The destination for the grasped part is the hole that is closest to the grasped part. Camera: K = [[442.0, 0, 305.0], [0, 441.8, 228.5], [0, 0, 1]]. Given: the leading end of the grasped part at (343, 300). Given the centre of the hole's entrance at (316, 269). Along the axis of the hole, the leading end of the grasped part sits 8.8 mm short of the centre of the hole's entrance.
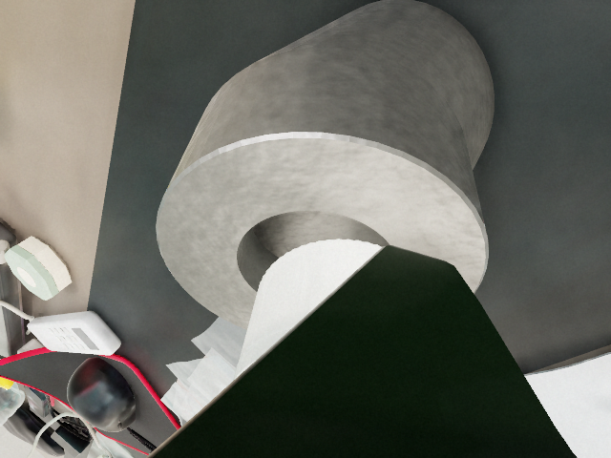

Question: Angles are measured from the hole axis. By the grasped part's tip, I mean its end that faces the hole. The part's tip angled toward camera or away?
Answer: away
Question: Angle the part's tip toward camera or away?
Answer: toward
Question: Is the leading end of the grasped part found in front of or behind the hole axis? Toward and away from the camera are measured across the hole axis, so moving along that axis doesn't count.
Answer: in front
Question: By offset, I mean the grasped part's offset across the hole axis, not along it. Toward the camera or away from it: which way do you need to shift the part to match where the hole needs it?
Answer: Away
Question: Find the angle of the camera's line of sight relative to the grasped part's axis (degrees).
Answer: 50°
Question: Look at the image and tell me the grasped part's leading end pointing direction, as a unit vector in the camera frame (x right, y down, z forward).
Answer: [0.10, -0.65, 0.75]
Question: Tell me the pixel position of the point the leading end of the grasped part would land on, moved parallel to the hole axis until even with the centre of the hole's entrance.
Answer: (345, 262)
